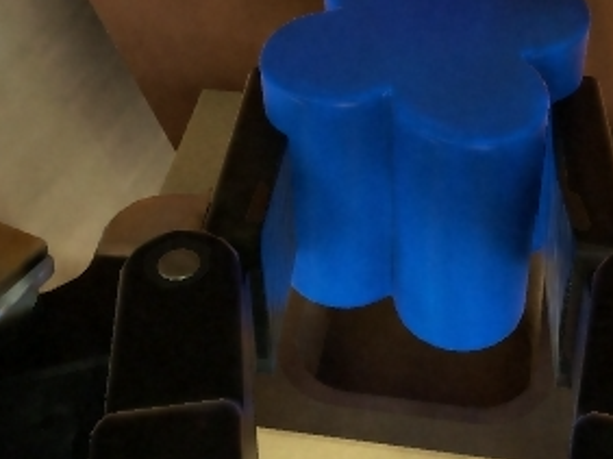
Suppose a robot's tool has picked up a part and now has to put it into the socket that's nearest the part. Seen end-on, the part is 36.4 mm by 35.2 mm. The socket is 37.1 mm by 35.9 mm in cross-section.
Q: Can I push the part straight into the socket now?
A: No. Roll the part 15° counterclockwise, as seen from its tail end. Then guide it straight in.
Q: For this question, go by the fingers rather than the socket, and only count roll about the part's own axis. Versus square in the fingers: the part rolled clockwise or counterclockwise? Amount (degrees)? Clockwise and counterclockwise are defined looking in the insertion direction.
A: 21° clockwise
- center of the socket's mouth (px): (424, 299)
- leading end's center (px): (424, 236)
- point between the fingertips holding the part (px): (421, 125)
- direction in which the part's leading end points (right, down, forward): [0.01, 0.76, 0.65]
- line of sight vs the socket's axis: 37°
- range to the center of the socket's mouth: 17.2 cm
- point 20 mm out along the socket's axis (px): (426, 215)
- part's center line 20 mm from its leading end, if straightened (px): (427, 141)
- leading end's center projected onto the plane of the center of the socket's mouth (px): (423, 296)
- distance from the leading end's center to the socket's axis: 0.5 mm
